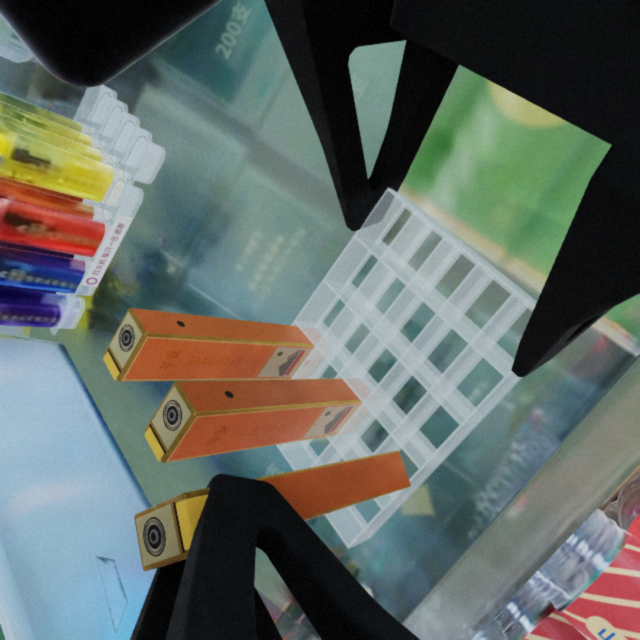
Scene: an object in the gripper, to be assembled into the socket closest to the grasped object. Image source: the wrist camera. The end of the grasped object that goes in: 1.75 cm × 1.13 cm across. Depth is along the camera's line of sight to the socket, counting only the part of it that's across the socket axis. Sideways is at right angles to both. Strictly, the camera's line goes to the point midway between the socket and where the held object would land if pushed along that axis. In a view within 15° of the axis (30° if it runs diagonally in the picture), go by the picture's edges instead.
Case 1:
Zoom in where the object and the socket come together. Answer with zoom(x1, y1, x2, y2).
zoom(250, 380, 450, 580)
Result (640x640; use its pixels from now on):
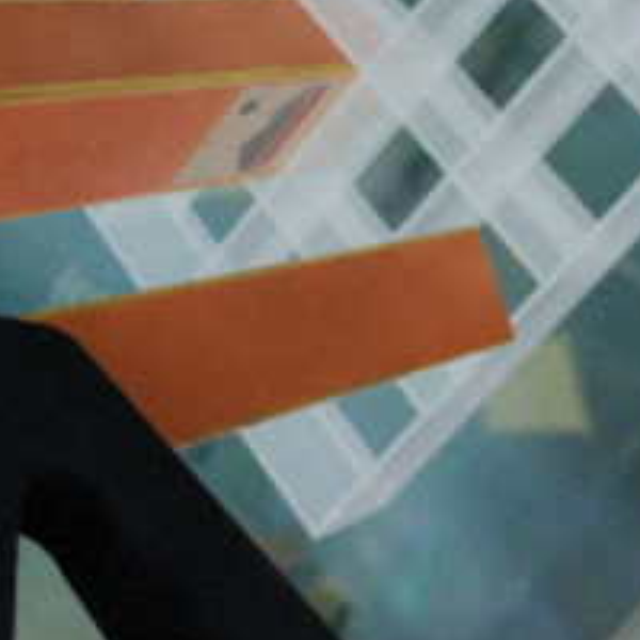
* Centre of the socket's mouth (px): (437, 294)
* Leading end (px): (425, 306)
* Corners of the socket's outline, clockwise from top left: (451, 180), (539, 285), (424, 409), (343, 304)
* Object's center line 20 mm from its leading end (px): (307, 337)
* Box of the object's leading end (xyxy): [339, 222, 519, 387]
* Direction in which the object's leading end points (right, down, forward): [0.62, 0.09, 0.78]
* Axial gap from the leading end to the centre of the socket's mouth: 2.4 mm
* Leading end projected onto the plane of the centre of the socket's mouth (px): (438, 302)
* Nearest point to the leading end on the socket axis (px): (425, 298)
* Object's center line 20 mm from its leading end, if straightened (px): (310, 341)
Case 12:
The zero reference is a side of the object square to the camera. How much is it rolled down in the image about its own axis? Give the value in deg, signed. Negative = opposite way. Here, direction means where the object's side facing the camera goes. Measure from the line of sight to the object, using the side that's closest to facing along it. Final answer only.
-4
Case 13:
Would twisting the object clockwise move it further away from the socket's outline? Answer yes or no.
Yes
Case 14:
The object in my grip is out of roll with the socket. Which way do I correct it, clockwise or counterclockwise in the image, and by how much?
Counterclockwise, by 24°.
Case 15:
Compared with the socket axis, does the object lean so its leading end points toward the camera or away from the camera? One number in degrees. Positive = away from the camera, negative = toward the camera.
-1
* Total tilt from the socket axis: 1 deg
